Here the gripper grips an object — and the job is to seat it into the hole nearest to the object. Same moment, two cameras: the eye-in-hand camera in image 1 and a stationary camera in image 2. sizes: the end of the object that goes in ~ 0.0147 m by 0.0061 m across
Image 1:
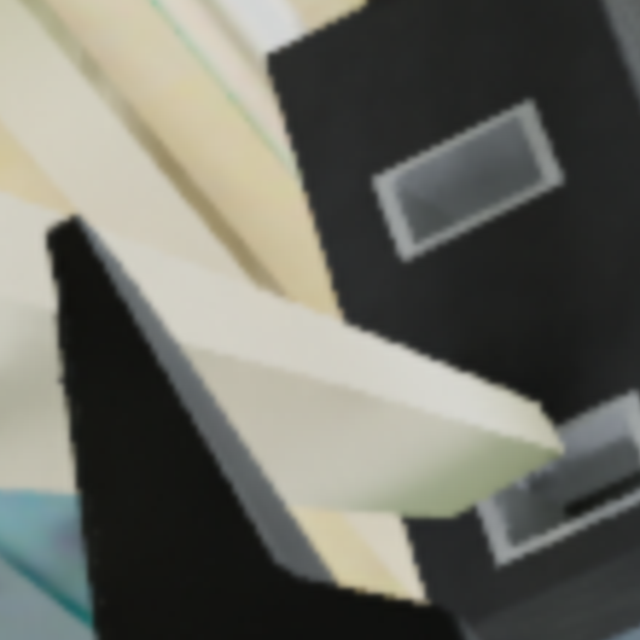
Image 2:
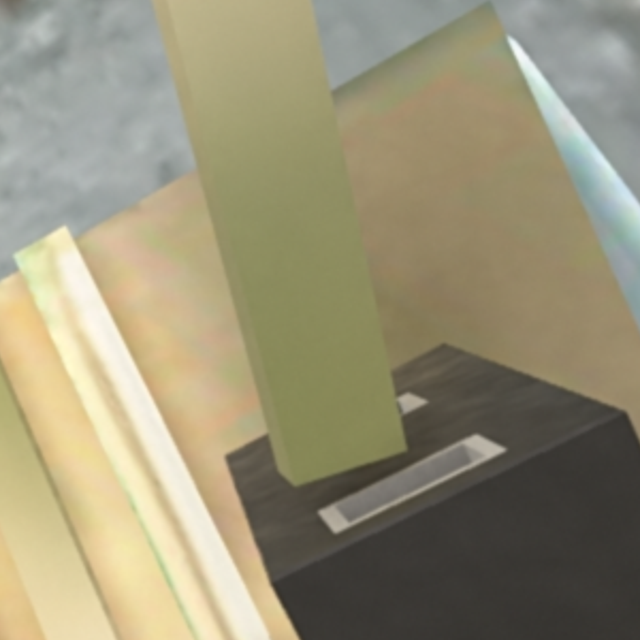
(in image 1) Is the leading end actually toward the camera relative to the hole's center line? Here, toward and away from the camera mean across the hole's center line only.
No
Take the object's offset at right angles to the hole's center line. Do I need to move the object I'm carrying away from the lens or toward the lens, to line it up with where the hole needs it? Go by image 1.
I need to move it toward the lens.
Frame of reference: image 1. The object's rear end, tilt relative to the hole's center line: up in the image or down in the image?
Down
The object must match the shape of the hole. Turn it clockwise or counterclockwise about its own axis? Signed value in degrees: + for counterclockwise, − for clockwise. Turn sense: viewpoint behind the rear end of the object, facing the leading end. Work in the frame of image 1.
-7
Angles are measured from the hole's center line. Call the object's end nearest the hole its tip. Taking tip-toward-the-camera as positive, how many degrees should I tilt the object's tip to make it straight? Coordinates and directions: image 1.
17 degrees
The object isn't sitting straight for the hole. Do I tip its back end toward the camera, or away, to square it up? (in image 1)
Away
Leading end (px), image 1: (494, 461)
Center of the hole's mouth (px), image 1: (567, 478)
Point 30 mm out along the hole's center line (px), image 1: (452, 426)
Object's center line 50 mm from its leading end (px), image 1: (408, 442)
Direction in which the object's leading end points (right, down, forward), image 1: [0.16, 0.27, 0.95]
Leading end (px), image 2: (342, 464)
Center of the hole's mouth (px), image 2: (407, 482)
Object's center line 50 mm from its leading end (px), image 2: (245, 62)
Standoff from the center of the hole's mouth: 4.8 mm
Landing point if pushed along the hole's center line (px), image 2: (358, 496)
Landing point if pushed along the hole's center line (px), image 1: (511, 468)
